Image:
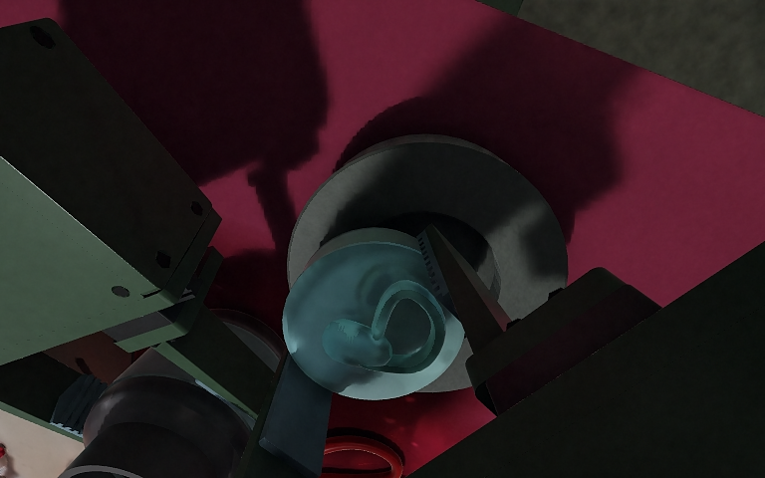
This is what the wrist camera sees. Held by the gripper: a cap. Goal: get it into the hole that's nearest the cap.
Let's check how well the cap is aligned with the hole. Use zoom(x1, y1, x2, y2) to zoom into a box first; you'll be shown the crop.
zoom(250, 80, 630, 460)
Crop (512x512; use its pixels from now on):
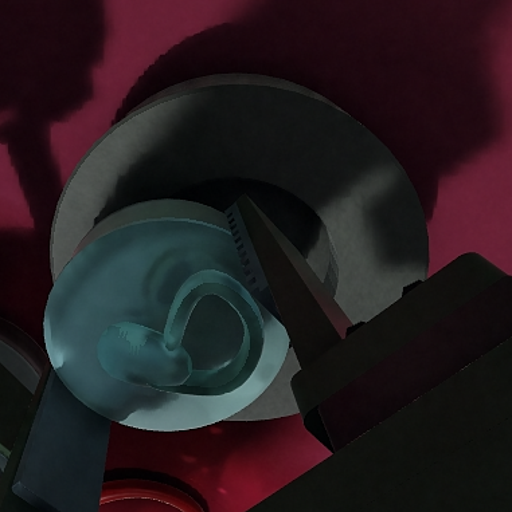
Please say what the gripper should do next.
Swing the cap's rear end 7° left, pivoting on its leading end. Move the cap 19.4 mm right and 5.3 mm closer to the camera. Then guide it straight in.
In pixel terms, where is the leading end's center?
(168, 294)
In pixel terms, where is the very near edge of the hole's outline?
(245, 177)
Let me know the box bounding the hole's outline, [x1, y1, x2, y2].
[129, 177, 338, 361]
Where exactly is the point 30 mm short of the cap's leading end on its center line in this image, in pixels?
(168, 353)
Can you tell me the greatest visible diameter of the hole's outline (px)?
209 px
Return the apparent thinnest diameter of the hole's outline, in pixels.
183 px
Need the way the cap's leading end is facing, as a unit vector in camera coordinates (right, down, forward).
[-0.02, -0.35, 0.94]
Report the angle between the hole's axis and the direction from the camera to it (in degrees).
28°
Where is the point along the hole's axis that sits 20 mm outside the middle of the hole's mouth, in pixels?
(232, 310)
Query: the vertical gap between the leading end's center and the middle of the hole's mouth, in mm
6.9 mm
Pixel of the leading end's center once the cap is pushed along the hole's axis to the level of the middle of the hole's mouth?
(170, 283)
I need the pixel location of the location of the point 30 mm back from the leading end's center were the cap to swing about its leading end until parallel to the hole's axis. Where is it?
(154, 354)
